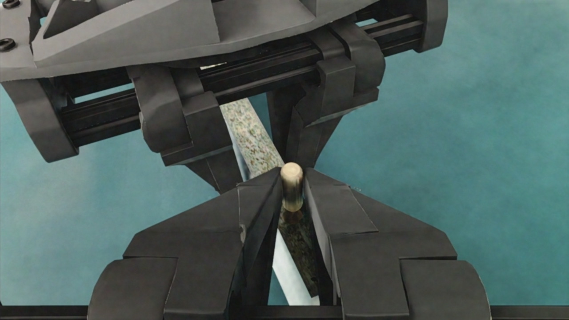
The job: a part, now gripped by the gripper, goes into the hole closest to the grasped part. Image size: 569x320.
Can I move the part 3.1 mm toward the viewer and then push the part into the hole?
No. Swing the part's top 5.8 degrees away from the viewer, pivoting on its bottom. Then make that move, and slide it straight in.
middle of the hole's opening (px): x=292, y=215
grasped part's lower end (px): x=292, y=205
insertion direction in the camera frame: [0.05, 0.69, 0.73]
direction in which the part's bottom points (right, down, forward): [0.03, 0.61, 0.79]
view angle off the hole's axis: 36.2 degrees
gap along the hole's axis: 2.7 mm
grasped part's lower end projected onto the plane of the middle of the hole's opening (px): x=292, y=209
